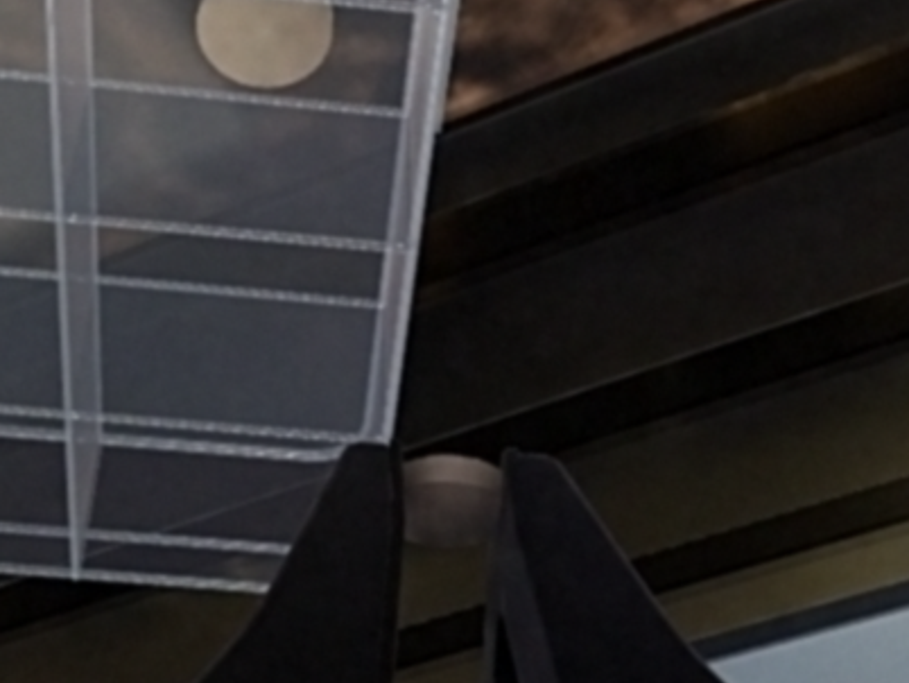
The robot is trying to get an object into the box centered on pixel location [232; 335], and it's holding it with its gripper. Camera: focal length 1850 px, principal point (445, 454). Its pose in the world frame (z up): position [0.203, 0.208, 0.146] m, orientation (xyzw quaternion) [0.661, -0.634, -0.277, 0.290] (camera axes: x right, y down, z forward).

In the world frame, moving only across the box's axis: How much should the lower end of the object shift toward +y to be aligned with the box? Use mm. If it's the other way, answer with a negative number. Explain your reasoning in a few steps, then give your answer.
Move to the right ≈ -20.0 mm, along [-0.04, -1.00, 0.00]
Move further from the camera ≈ -0.5 mm, along [-1.00, 0.04, 0.00]
y: -20.0 × -1.0 + -0.5 × 0.04 = 20.0 mm
So: +20.0
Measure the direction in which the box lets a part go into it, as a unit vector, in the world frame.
[0.00, 0.00, -1.00]
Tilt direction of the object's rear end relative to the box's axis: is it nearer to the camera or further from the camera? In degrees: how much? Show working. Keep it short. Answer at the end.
If it were straight, the object would be seen about 48° from end-on
It's seen about 61° from end-on
Its rear end leans 61 - 48 = 13° further from the camera, so its leading end points nearer to the camera
So: 13° further
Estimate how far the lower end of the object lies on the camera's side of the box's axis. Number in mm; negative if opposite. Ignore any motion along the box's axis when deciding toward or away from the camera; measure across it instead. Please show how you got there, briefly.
Leading end at (446, 477), box at (232, 335)
Gap along the axis ≈ 15.7 mm
Pushed straight in, it lands at (446, 352)
Its miss has a component of 3.6 px further from the camera
Scale that way ≈ 7.75 px/mm
Offset = 3.6 / 7.75 = 0.5 mm
So: -0.5
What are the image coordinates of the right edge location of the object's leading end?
(515, 480)
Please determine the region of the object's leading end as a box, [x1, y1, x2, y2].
[378, 443, 515, 508]
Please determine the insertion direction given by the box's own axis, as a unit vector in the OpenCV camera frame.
[0.00, -0.73, 0.68]
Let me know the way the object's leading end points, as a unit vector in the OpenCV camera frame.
[0.02, -0.87, 0.49]
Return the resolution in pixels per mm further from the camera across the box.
7.8
